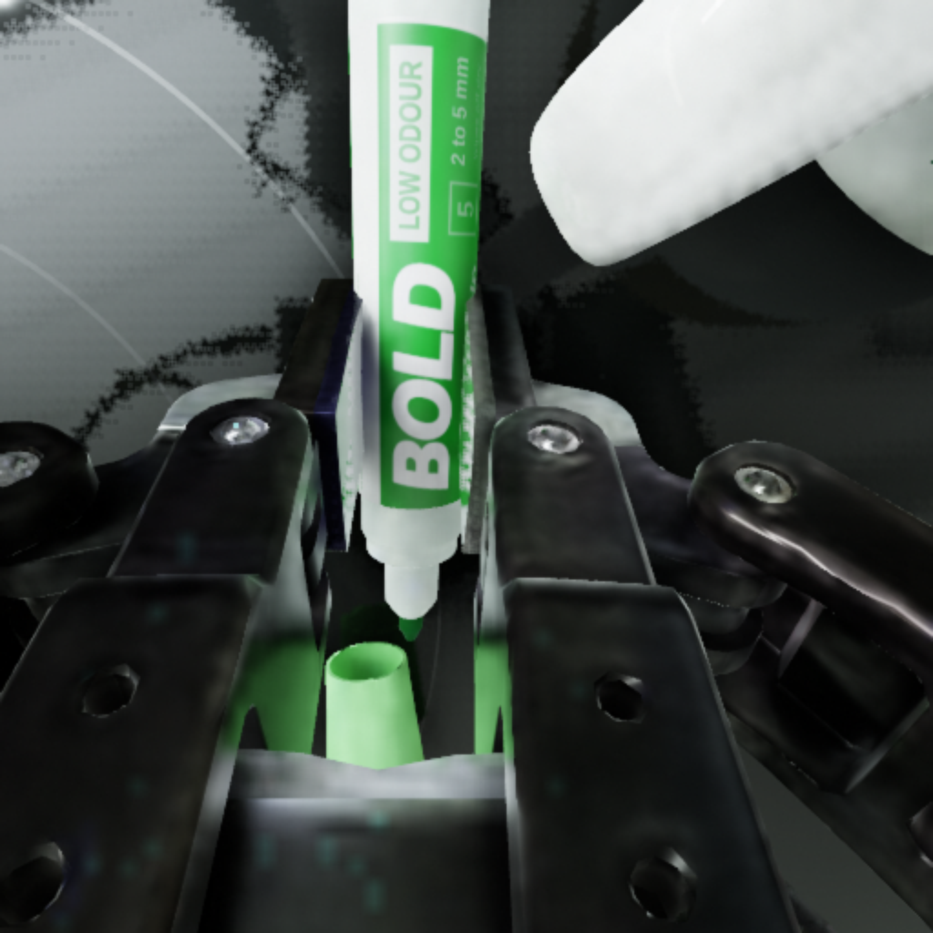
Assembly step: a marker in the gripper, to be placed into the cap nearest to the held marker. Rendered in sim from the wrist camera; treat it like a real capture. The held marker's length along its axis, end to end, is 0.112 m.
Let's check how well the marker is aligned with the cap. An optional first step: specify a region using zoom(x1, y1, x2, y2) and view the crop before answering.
zoom(260, 480, 580, 800)
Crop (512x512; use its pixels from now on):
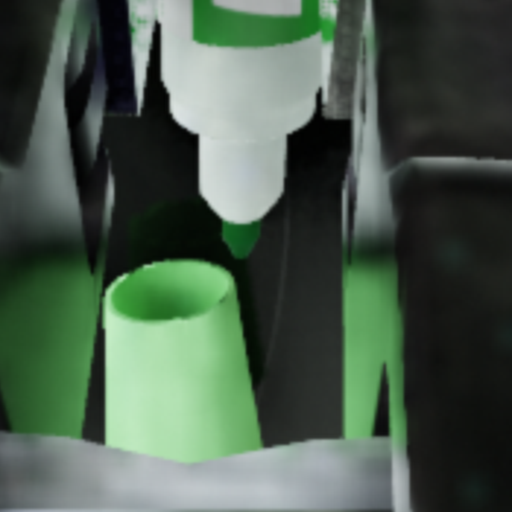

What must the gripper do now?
Swing the marker's tail end 4° left and 10° farther from the camera, pivoting on its leading end. Shift the marker 8.4 mm left and 4.1 mm farther from the camera. Then guide it straight in.
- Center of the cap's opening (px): [169, 289]
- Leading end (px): [240, 255]
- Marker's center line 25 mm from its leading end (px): [243, 56]
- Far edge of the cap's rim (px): [169, 262]
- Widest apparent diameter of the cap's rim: 120 px
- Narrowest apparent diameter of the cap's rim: 57 px
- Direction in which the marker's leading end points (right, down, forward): [-0.04, 0.93, 0.35]
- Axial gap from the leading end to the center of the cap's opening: 5.4 mm
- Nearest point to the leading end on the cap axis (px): [166, 247]
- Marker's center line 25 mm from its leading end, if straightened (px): [225, 44]
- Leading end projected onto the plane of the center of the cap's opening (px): [244, 298]
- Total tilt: 10°
